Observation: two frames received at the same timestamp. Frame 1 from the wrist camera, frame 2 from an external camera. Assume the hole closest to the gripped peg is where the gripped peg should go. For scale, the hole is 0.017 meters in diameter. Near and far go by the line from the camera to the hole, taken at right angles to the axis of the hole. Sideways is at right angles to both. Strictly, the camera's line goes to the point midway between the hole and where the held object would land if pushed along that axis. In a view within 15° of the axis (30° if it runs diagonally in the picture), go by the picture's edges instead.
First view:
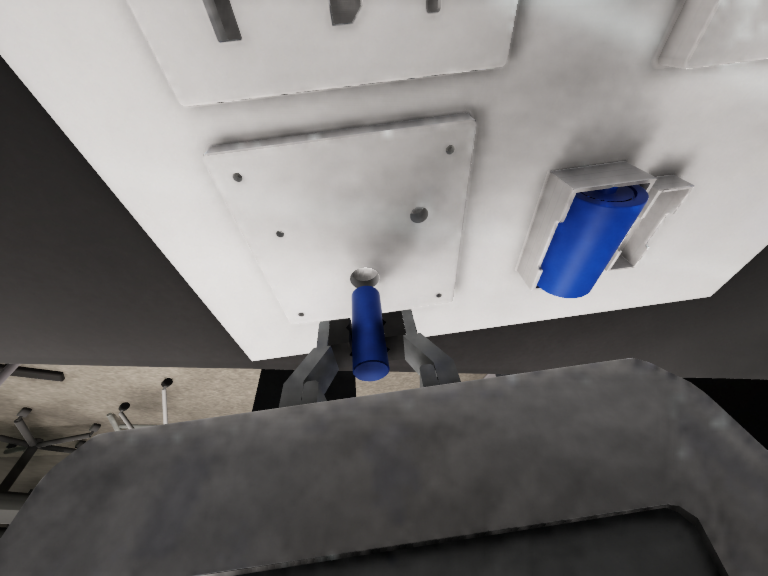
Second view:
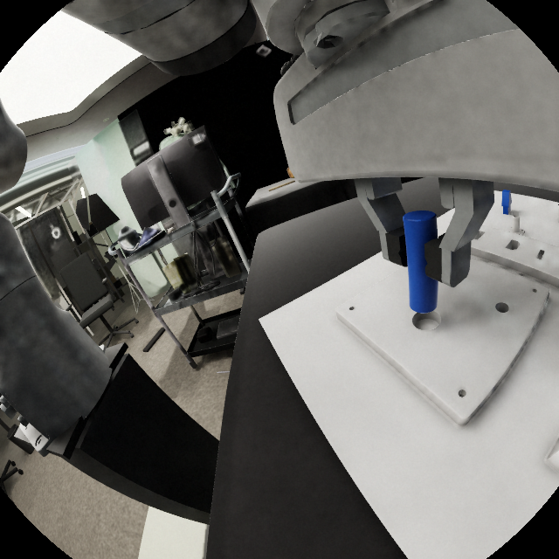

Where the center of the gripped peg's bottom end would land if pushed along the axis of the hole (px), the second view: (423, 321)
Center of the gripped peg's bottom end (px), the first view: (365, 295)
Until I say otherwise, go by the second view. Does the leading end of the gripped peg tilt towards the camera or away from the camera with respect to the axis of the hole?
Towards
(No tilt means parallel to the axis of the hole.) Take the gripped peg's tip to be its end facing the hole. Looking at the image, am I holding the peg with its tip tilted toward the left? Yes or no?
Yes
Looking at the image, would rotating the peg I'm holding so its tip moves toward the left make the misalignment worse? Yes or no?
Yes
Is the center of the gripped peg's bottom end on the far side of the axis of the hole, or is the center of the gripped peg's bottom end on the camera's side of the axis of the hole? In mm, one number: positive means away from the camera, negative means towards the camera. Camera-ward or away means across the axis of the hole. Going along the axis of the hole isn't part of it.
-1
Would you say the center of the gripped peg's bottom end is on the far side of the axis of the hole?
No
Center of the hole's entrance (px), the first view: (364, 278)
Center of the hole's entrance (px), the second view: (426, 319)
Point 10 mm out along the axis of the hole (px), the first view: (365, 290)
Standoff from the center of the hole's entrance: 12 mm
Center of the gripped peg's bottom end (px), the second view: (423, 304)
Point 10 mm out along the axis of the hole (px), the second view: (426, 305)
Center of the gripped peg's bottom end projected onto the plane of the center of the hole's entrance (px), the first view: (364, 281)
